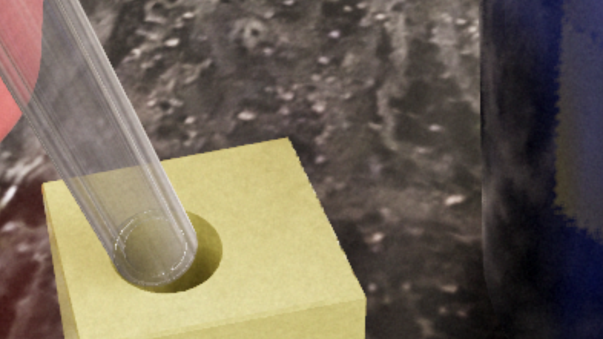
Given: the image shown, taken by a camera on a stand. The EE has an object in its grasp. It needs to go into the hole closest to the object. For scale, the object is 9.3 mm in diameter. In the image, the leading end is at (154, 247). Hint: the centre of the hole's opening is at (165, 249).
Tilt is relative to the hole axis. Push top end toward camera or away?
away
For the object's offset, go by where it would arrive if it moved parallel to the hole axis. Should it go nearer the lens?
No
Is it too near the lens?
Yes
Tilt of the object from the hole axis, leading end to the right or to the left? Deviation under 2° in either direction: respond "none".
right
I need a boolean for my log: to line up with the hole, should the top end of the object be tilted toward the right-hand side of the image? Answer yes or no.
yes
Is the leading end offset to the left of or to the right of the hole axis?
left
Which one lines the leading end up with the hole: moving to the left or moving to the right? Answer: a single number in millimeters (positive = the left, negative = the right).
-1.1
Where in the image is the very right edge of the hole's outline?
(222, 246)
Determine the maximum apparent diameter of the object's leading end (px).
87
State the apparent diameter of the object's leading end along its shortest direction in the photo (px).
76
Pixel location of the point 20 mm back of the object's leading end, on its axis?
(98, 145)
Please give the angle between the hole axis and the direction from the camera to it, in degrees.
42
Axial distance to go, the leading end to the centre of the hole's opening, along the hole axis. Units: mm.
1.5 mm
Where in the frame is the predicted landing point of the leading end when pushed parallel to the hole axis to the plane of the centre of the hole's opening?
(155, 257)
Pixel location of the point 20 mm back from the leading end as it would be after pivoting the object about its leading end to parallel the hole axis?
(141, 106)
